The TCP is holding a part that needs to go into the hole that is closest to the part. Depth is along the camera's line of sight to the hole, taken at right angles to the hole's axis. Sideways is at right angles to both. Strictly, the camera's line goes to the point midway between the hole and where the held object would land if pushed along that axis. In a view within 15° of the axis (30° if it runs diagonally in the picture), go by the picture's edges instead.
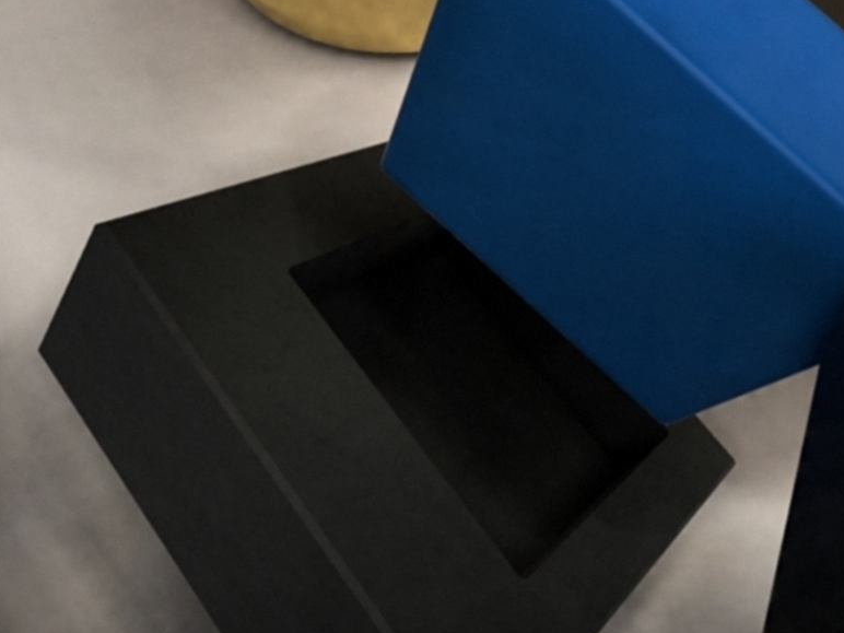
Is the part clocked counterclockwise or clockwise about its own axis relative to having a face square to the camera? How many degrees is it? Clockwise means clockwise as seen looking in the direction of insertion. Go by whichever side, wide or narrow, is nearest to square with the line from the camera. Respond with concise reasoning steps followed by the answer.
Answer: Across its leading end, its midline runs from (455, 106) to (709, 334)
Square to the camera, that would run from (458, 103) to (707, 339)
So it's rolled about 3° counterclockwise
Answer: 3° counterclockwise

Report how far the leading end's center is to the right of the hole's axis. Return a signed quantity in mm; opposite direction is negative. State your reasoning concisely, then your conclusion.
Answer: Leading end at (580, 219), hole at (491, 356)
Gap along the axis ≈ 24.3 mm
Pushed straight in, it lands at (468, 345)
Its miss has a component of 25.4 px left
Scale that way ≈ 8.29 px/mm
Offset = 25.4 / 8.29 = 3.1 mm
Answer: -3.1

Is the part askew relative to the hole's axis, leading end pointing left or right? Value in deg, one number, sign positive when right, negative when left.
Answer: -1

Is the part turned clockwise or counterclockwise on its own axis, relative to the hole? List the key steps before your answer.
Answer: Across its leading end, its midline runs from (455, 106) to (709, 334)
Matched to the hole, that would run from (476, 95) to (695, 354)
So it's rolled about 14° counterclockwise
Answer: counterclockwise

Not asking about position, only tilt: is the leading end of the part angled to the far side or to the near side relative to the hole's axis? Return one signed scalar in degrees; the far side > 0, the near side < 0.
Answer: 2

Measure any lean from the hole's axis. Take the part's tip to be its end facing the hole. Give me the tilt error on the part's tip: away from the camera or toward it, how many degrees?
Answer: Away from the camera, 2°

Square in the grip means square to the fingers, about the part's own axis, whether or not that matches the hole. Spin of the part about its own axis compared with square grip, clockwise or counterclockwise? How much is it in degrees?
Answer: 13° counterclockwise
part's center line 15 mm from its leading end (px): (667, 127)
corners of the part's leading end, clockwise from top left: (372, 167), (517, 59), (742, 259), (665, 433)
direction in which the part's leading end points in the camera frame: [-0.53, 0.64, 0.56]
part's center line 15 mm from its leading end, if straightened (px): (666, 124)
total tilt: 2°
